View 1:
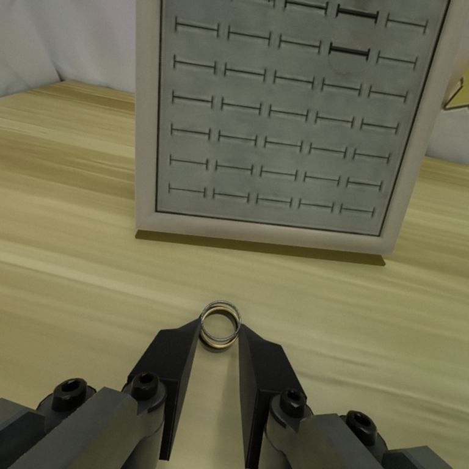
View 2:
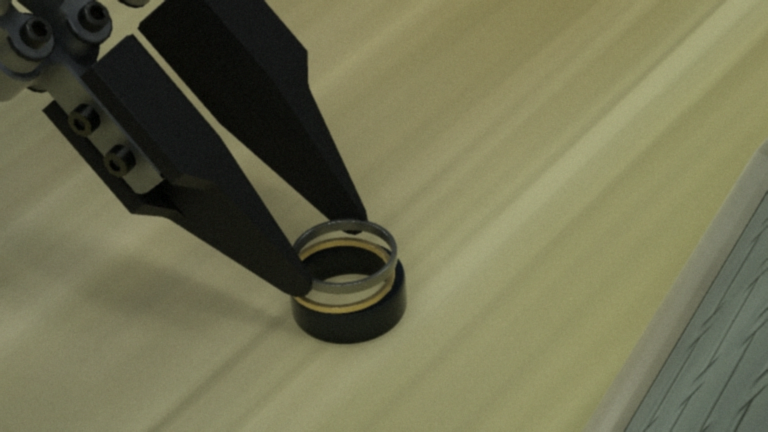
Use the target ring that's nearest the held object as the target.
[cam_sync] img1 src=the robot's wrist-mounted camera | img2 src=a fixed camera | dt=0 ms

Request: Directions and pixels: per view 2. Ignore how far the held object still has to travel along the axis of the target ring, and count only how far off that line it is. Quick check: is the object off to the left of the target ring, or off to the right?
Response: It's off to the right.
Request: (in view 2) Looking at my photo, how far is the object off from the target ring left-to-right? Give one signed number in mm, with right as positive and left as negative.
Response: +1 mm
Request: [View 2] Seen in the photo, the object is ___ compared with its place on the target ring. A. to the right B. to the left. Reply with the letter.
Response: A
